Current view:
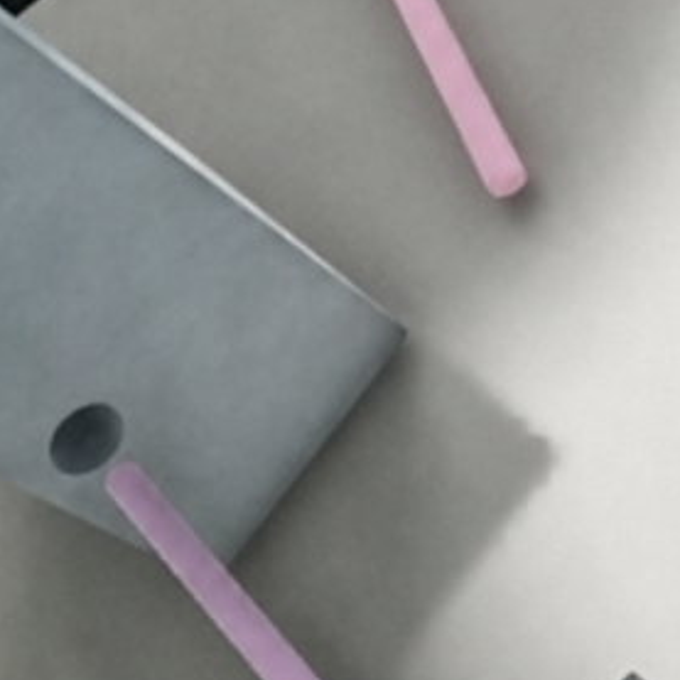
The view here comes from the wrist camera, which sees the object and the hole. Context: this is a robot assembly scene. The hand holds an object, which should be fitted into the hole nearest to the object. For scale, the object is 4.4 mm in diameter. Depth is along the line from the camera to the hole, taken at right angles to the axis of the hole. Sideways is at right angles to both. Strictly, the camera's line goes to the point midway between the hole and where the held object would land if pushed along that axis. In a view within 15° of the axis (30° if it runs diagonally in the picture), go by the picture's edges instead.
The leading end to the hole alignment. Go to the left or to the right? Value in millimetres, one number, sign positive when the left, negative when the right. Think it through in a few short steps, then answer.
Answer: Leading end at [117, 471], hole at [87, 439]
Gap along the axis ≈ 6.8 mm
Pushed straight in, it lands at [92, 440]
Its miss has a component of 3.4 px to the right
Scale that way ≈ 8.33 px/mm
Offset = 3.4 / 8.33 = 0.4 mm
Final answer: 0.4

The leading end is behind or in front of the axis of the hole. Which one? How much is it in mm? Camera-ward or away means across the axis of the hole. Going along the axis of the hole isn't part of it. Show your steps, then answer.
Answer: Leading end at [117, 471], hole at [87, 439]
Gap along the axis ≈ 6.8 mm
Pushed straight in, it lands at [92, 440]
Its miss has a component of 4.5 px away from the viewer
Scale that way ≈ 5.99 px/mm
Offset = 4.5 / 5.99 = 0.8 mm
Final answer: 0.8 mm behind

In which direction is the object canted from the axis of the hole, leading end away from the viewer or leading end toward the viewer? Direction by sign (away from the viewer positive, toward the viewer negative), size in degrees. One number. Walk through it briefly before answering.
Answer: If it were straight, the object would be seen about 45° from end-on
It's seen about 62° from end-on
Its tail end leans 62 - 45 = 17° away from the viewer, so its leading end points toward the viewer
Final answer: -17

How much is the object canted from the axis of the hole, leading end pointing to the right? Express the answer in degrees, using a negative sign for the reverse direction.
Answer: -1

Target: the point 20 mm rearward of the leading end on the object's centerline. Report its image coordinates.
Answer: [220, 595]

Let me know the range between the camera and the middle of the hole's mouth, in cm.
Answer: 19.2 cm
